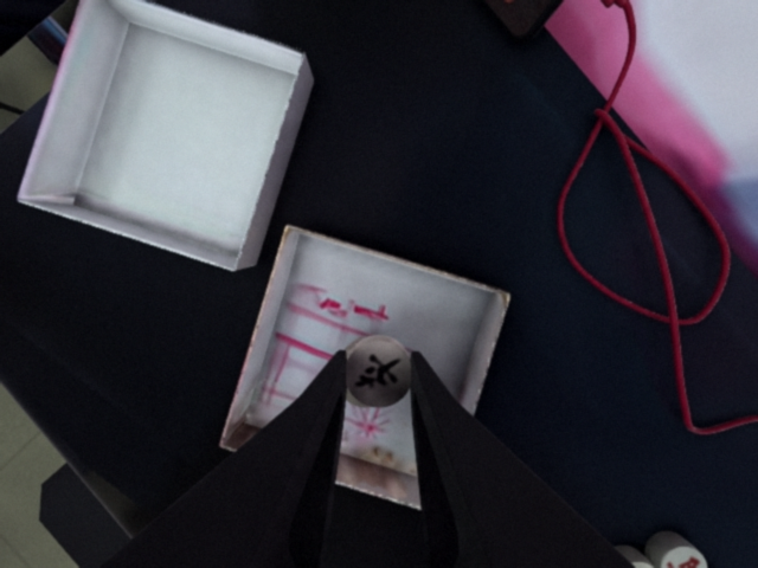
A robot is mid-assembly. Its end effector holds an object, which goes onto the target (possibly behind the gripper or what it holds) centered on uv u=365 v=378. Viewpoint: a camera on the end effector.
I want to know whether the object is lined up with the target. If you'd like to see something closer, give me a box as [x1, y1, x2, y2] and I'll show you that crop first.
[320, 290, 470, 440]
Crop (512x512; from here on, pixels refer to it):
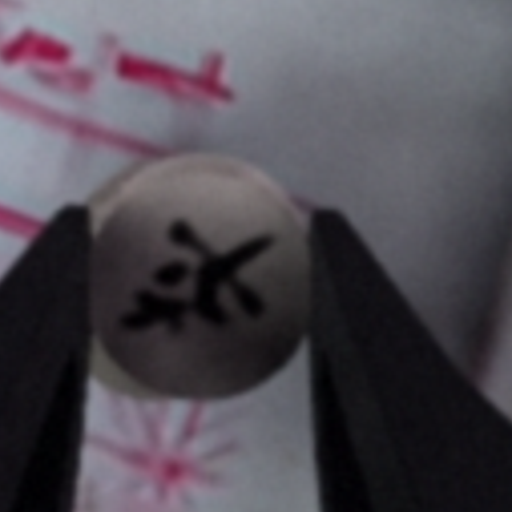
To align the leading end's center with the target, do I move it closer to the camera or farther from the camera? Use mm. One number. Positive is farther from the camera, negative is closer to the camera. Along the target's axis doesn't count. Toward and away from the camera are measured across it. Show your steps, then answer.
Leading end at [201, 258], target at [155, 302]
Gap along the axis ≈ 6.1 mm
Pushed straight on, it lands at [202, 244]
Its miss has a component of 63.1 px closer to the camera
Scale that way ≈ 7.74 px/mm
Offset = 63.1 / 7.74 = 8.2 mm
Answer: +8.2
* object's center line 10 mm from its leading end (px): [200, 286]
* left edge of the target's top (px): [54, 290]
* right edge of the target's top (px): [257, 314]
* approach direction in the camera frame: [0.01, 0.00, 1.00]
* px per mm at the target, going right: 7.7
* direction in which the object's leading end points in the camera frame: [0.01, -0.02, 1.00]
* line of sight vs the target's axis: 19°
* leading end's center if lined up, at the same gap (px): [152, 319]
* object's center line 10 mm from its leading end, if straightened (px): [200, 284]
